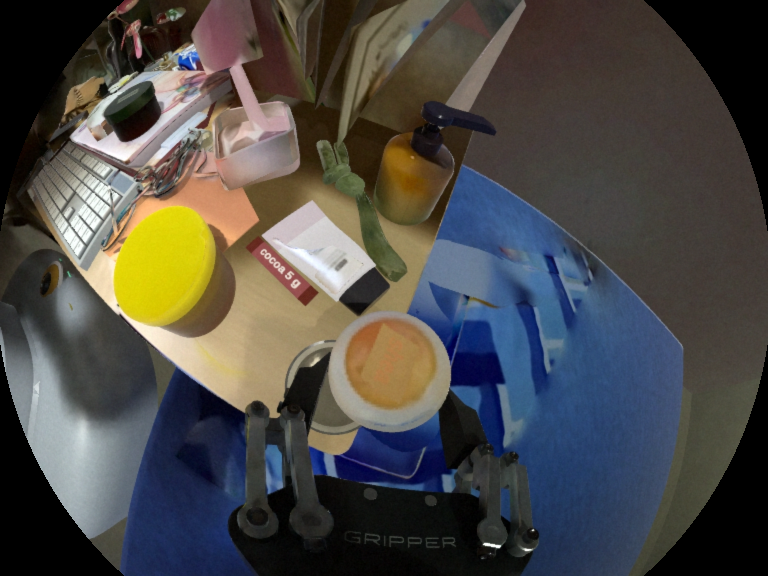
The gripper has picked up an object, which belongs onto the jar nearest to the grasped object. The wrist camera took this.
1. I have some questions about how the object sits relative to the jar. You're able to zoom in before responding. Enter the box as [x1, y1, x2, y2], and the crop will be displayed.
[180, 210, 510, 540]
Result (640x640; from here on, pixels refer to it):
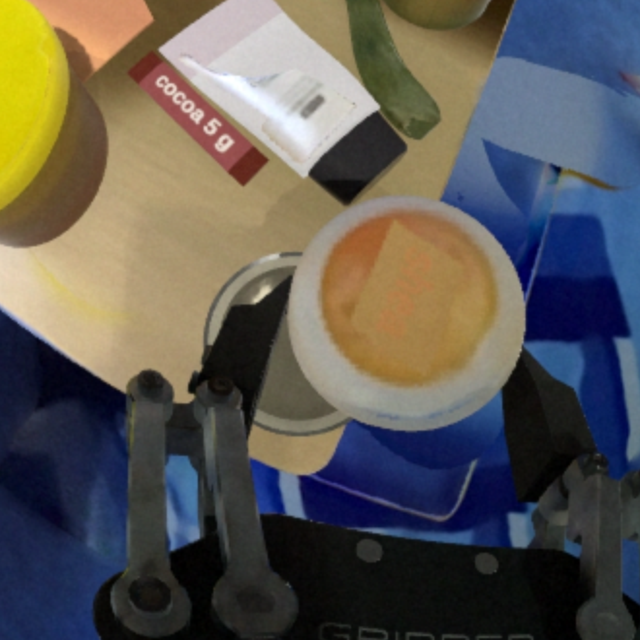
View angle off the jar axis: 1°
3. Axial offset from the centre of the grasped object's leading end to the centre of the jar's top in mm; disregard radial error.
Can't tell exactly from nearly end-on: about 12 to 30 mm. A look from the side would settle it.
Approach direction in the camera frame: [-0.18, 0.35, 0.92]
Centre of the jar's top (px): (297, 344)
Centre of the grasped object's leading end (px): (401, 316)
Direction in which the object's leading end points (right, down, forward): [-0.22, 0.46, 0.86]
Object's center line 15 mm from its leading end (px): (414, 307)
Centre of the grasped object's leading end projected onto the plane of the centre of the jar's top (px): (393, 318)
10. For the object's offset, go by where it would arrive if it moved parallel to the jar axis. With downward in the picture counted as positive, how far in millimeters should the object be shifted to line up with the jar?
+9.4 mm
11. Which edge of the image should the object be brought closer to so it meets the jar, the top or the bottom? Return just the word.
bottom
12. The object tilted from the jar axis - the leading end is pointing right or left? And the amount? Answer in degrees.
Left, 3°
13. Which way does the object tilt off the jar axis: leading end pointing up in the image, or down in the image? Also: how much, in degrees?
Down, 7°
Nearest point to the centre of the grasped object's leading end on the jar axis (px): (297, 345)
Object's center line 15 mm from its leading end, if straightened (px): (412, 314)
